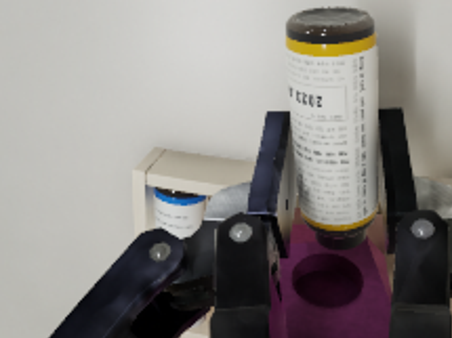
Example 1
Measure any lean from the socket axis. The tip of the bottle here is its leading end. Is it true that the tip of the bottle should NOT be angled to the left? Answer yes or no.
no
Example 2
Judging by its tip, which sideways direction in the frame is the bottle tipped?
Right
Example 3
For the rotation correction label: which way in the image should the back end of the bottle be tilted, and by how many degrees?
Right, 8°
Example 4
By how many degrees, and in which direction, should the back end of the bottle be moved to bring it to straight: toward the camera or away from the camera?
6°, toward the camera
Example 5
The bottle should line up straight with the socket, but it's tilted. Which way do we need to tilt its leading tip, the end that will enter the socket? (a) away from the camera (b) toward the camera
a
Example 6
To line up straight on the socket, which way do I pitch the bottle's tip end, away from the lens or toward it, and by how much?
Away from the lens, 6°
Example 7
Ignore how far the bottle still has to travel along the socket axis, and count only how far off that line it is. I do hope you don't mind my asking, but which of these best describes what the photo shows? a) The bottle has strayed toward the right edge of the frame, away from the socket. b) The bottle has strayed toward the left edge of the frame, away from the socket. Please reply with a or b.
a
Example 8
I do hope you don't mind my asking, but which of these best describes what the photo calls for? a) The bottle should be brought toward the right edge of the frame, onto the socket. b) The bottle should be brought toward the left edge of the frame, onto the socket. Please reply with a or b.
b
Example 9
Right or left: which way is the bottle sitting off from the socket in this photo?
right
